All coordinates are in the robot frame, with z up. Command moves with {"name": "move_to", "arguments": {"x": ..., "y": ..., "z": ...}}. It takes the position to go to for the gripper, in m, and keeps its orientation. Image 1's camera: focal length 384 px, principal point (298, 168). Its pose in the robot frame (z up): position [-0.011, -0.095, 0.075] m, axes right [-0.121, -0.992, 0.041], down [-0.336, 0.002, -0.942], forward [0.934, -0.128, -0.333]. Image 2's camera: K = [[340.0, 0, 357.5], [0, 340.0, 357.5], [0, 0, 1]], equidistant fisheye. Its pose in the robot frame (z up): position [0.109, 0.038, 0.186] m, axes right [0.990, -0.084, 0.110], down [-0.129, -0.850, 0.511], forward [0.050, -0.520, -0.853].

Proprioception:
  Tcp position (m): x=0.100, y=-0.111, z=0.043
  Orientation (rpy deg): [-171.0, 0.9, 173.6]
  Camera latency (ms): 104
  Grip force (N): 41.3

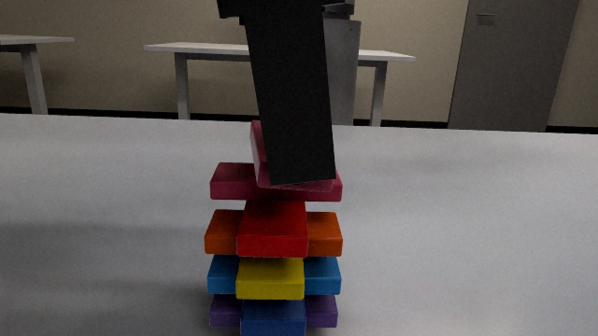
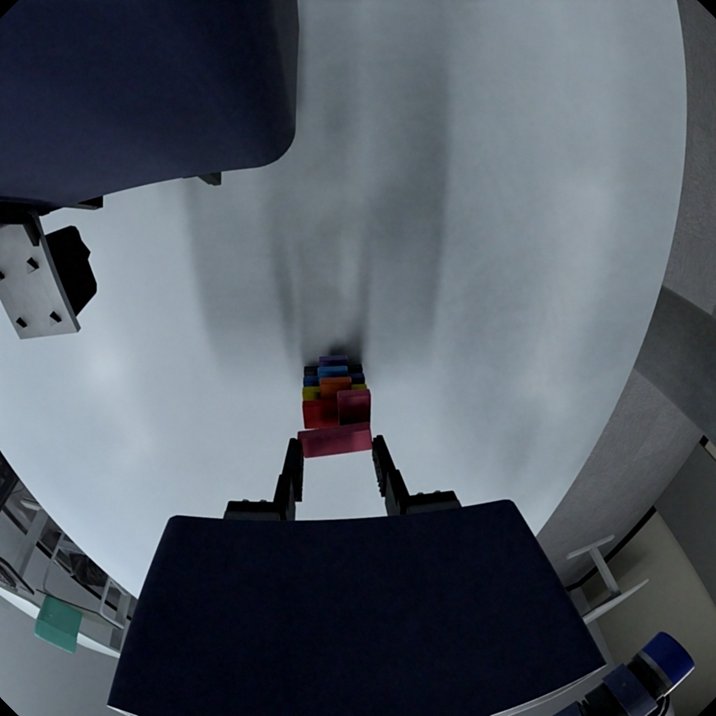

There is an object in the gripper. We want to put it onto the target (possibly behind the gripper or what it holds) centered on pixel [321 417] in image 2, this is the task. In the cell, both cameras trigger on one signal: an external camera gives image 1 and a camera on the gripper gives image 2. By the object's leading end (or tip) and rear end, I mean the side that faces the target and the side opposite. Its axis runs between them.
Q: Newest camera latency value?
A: 104 ms
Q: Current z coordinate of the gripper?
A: 0.043
